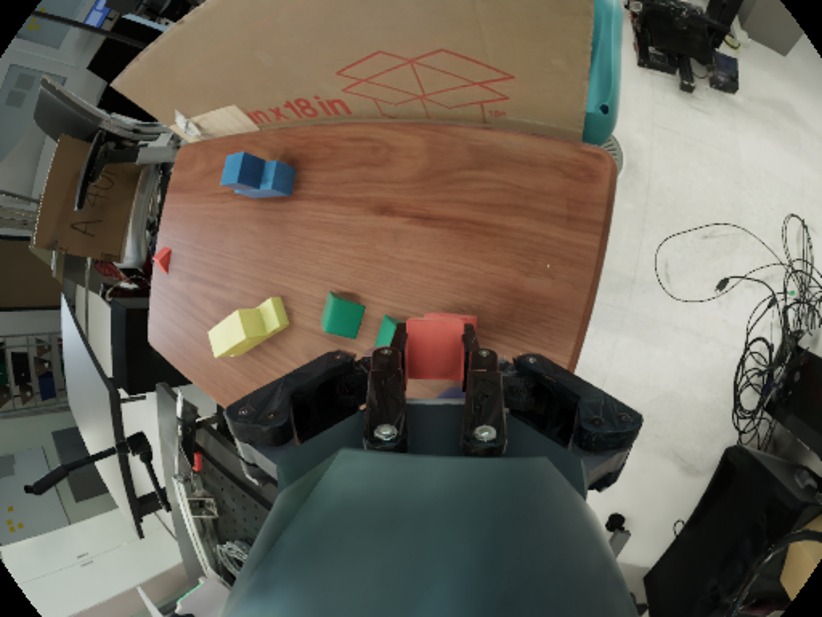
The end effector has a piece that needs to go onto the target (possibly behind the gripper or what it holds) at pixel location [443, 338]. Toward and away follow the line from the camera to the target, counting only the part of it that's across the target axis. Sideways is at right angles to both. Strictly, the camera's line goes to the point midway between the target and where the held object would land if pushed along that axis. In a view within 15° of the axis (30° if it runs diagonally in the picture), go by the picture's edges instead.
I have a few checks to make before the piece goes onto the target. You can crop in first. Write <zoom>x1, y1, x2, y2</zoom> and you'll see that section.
<zoom>360, 260, 530, 430</zoom>
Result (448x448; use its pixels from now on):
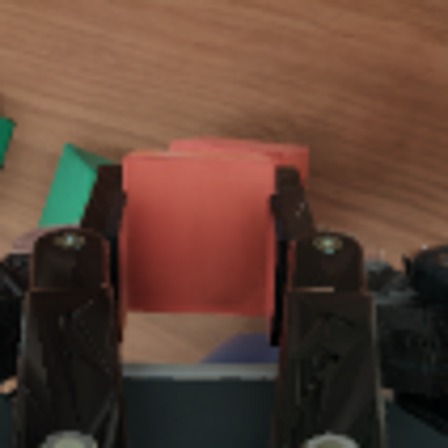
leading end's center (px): (197, 218)
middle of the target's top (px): (220, 206)
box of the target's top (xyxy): [159, 139, 284, 274]
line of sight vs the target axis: 19°
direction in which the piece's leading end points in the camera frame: [0.06, -0.03, 1.00]

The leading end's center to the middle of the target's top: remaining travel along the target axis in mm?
Hard to tell at this size: roughly 10 to 32 mm. A closer look would help.
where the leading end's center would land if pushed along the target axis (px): (228, 206)
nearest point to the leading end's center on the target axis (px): (189, 218)

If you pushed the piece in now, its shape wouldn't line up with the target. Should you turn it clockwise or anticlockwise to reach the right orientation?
Turn it clockwise.

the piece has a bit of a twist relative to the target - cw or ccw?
ccw

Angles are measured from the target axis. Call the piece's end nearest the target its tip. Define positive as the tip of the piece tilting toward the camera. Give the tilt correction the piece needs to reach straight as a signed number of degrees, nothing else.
18

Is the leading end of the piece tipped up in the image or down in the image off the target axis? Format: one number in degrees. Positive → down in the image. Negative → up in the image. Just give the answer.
-7

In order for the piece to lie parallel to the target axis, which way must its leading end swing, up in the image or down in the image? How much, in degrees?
7° down
